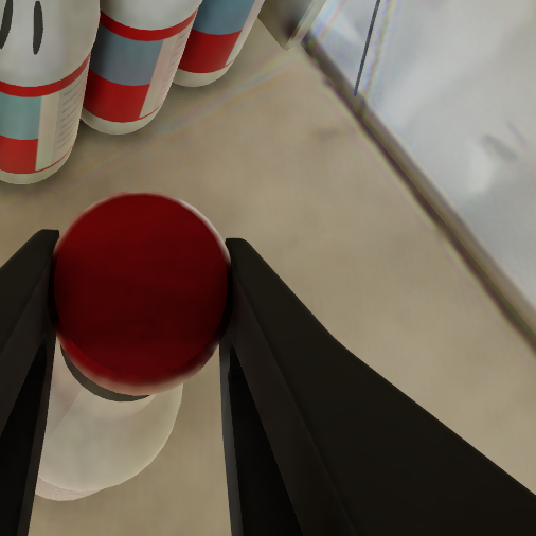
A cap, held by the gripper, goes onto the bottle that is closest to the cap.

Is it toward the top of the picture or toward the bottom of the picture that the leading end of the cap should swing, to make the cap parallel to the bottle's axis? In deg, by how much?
4.6° down

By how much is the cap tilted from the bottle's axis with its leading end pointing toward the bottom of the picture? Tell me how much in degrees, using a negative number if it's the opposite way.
-4.6

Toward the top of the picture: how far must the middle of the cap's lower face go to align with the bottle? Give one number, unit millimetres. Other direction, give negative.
-0.5

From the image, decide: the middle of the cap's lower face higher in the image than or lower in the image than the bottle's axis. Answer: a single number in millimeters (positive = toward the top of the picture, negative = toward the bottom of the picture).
0.5

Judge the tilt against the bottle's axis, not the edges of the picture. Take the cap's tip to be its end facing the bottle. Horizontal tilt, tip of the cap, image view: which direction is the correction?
Left

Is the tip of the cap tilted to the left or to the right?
The tip is tilted to the right.
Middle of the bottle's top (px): (123, 330)
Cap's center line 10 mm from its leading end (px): (140, 286)
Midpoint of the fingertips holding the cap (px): (140, 267)
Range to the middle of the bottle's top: 13.6 cm

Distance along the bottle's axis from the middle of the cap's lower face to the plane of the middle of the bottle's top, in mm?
Can't tell exactly when looking along the axis: roughly 11 to 25 mm. A look from the side would help.
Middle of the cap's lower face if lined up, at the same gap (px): (141, 302)
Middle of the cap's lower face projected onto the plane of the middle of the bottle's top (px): (122, 327)
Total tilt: 9.3°
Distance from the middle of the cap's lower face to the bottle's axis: 0.5 mm
